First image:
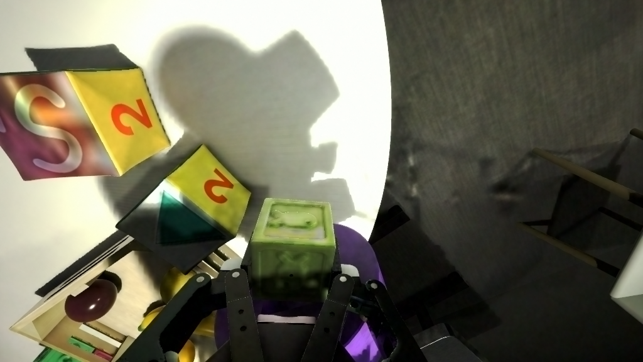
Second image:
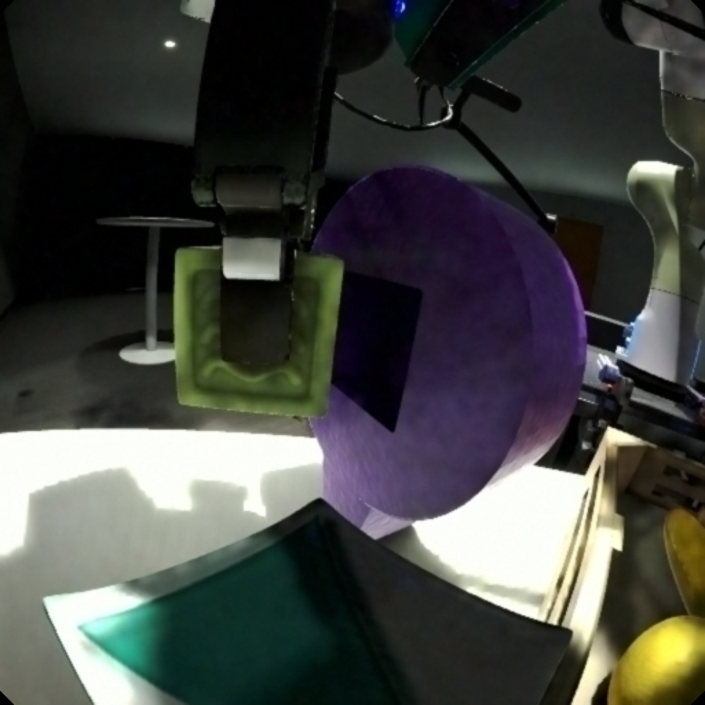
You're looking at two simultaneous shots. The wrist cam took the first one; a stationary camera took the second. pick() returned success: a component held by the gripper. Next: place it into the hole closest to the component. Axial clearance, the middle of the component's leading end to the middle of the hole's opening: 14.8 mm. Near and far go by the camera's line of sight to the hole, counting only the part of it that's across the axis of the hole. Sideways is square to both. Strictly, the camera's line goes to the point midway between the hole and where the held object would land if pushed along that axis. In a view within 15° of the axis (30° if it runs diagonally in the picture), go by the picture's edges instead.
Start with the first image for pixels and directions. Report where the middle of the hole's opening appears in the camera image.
(294,279)

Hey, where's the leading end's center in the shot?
(292,272)

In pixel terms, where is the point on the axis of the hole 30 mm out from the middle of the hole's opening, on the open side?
(280,255)

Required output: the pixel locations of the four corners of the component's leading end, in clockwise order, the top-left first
(264,248), (323,251), (326,303), (251,300)

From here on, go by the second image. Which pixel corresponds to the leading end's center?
(331,325)

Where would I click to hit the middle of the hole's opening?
(365,343)

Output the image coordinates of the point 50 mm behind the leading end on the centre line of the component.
(207,315)

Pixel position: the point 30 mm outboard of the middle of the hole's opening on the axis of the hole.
(298,346)

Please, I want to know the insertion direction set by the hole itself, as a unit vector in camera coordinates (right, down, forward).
[0.84, -0.04, 0.54]

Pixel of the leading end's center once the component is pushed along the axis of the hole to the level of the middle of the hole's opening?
(362,325)

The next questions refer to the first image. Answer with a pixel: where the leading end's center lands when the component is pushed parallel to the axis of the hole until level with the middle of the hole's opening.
(298,284)

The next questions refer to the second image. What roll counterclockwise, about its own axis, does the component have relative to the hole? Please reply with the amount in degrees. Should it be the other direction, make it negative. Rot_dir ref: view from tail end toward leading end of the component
0

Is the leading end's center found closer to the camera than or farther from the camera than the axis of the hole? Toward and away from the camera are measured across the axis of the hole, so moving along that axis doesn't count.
Farther

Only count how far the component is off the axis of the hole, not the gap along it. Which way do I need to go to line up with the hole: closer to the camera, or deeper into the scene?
Closer to the camera.

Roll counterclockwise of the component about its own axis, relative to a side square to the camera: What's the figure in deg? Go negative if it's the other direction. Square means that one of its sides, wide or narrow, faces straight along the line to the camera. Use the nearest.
-13

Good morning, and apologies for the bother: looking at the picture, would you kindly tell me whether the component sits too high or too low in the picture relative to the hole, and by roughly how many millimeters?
Too high, by 7.6 mm

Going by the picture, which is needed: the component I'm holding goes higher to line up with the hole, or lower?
lower

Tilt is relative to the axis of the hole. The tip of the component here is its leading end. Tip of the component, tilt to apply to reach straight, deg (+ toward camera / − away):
-25°

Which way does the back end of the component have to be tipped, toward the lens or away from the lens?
Toward the lens

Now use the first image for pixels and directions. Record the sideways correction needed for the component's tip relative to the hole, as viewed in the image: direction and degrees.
Right, 23°

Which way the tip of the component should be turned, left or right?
It should be turned to the right.

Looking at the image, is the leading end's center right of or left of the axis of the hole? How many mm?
Right, 0.9 mm
